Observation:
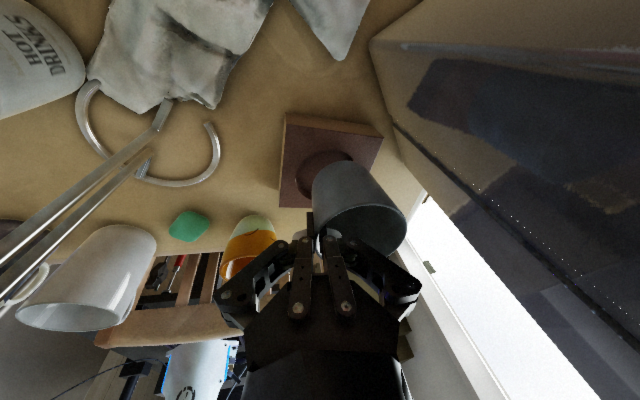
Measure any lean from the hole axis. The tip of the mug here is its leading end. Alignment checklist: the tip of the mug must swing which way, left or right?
left
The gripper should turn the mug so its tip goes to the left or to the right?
So the tip goes to the left.
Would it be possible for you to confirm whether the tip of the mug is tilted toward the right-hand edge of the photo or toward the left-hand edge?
It is tilted toward the right-hand edge.
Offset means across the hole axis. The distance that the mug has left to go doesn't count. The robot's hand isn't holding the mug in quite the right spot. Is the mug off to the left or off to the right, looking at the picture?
It's off to the right.
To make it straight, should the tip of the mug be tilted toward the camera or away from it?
The tip should be tilted 5° toward the camera.
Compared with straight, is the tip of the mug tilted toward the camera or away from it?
The tip is tilted 5° away from the camera.
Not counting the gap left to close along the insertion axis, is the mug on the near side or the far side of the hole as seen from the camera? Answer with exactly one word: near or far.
far
